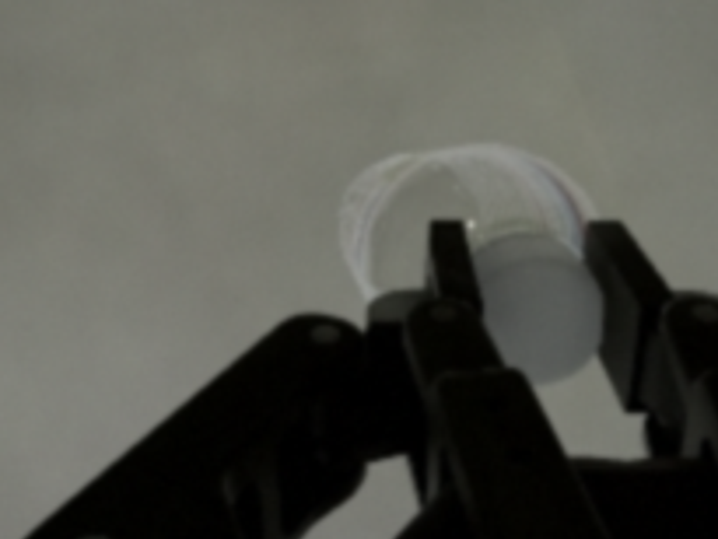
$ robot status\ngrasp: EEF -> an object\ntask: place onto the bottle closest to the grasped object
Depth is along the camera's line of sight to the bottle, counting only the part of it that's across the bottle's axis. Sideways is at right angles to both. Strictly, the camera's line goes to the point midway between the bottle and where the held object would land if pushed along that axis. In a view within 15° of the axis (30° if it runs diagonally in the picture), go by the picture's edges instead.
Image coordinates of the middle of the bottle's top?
[518, 283]
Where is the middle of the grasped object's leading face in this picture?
[521, 295]
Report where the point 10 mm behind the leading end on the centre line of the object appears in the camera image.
[530, 315]
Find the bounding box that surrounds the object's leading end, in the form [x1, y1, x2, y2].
[453, 231, 590, 357]
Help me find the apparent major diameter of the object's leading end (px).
138 px
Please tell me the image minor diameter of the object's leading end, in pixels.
125 px
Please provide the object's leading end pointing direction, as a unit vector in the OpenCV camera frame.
[0.01, -0.29, 0.96]
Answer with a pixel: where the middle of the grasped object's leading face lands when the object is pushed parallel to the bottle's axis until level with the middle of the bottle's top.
[506, 287]
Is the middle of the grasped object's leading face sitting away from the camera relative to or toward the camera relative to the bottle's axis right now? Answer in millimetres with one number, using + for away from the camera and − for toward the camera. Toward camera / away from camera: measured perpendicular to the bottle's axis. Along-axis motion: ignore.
-2.0
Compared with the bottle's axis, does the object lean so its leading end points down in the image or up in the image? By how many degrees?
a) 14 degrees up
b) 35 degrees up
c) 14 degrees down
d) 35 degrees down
a
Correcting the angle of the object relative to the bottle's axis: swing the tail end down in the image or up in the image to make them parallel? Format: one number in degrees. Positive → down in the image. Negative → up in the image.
-14
